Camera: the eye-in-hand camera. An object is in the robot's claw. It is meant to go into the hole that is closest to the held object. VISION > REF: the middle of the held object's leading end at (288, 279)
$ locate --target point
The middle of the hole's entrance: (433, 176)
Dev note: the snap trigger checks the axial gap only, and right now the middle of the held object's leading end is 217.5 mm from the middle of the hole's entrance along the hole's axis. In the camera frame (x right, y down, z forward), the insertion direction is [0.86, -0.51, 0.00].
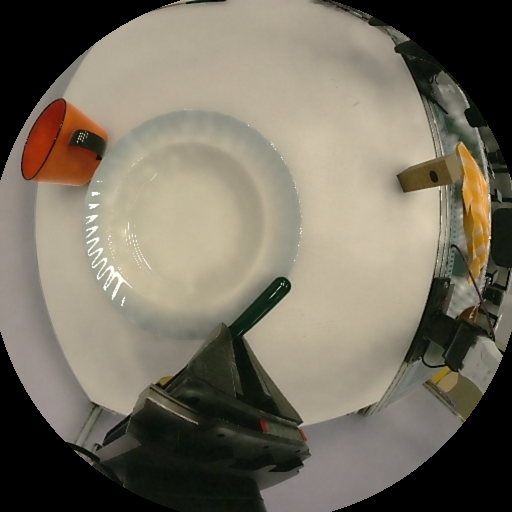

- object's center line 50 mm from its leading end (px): (239, 327)
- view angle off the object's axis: 85°
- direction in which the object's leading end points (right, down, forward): [0.70, -0.71, 0.05]
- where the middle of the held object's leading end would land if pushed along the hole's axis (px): (433, 176)

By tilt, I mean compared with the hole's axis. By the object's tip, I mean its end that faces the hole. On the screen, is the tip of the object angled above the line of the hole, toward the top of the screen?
Yes

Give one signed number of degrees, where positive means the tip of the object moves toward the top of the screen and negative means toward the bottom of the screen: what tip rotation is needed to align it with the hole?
-15
